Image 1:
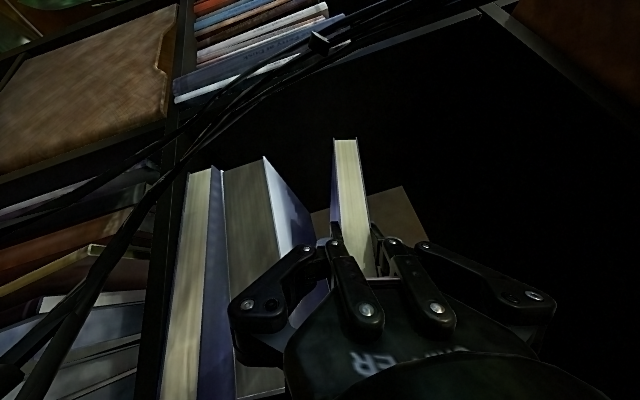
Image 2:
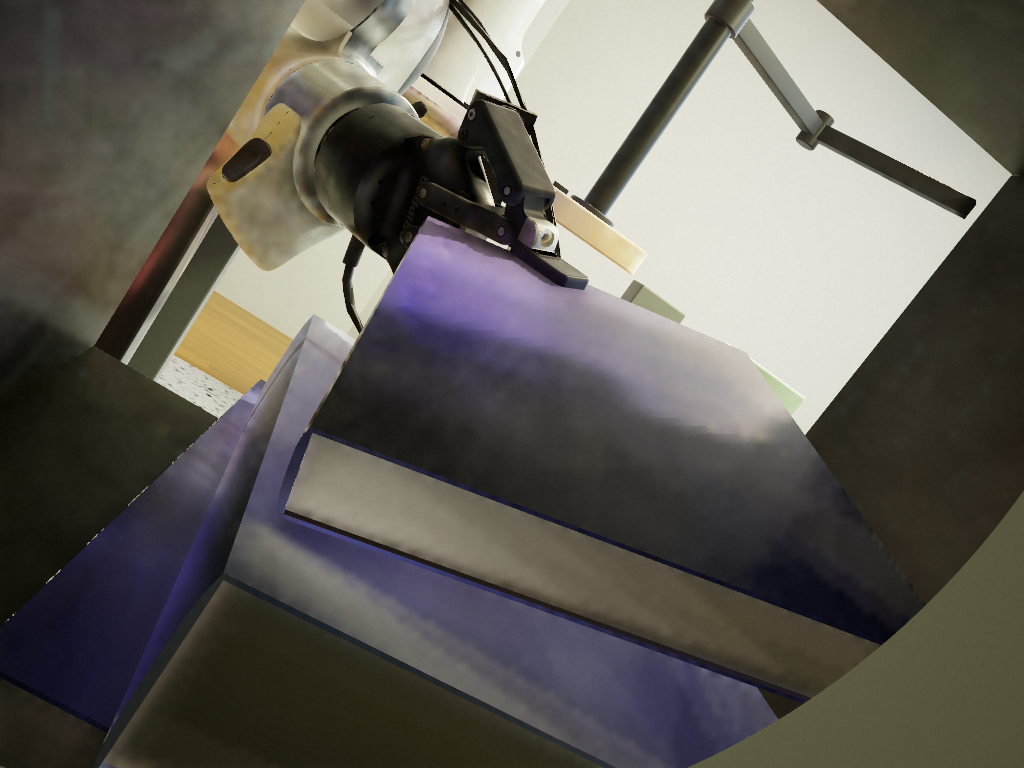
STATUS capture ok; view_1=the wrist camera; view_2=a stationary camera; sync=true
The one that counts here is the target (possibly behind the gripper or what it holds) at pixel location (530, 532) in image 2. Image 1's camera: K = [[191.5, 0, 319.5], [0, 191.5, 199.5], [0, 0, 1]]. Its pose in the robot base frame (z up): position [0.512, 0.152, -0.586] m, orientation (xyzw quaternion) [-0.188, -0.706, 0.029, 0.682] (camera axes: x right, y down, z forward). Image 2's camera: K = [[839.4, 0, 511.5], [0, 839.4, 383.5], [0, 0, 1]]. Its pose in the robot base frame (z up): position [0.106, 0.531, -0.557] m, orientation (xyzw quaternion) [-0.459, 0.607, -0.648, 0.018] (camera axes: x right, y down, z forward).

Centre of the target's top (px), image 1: x=308, y=254
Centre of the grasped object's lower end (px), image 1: x=334, y=246
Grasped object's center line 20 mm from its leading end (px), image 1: x=348, y=245
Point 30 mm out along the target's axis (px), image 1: x=328, y=248
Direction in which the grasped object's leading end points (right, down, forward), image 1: [-1.00, 0.03, 0.02]
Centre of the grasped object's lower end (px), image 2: x=584, y=428
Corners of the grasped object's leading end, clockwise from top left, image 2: x=409, y=262, x=720, y=390, x=921, y=748, x=275, y=515
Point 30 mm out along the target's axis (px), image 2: x=579, y=467
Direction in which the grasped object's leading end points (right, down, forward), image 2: [-0.39, 0.85, 0.35]
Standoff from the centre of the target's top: 40.0 mm
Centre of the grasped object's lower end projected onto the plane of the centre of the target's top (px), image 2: x=522, y=512
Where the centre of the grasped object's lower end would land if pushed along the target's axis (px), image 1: x=306, y=254
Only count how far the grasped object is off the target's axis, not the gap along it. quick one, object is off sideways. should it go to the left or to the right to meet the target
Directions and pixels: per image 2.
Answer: to the right
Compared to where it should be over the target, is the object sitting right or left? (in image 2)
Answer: left
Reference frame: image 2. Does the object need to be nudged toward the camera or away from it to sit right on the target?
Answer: Toward it
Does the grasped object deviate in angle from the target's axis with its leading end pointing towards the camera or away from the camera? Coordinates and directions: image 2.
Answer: Away
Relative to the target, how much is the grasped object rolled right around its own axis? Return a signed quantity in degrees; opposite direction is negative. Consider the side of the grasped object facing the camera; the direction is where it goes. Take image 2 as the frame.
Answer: -6
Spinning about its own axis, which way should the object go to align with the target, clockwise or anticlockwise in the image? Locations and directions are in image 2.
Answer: It should go anticlockwise.
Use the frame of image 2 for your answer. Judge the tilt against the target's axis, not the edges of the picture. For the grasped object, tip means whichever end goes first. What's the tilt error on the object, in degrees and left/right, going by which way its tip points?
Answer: 9° right
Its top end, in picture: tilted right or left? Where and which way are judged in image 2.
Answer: left
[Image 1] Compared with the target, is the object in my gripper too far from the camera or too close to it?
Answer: It's too close to the camera.
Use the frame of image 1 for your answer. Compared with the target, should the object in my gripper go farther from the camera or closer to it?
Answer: It should go farther from the camera.
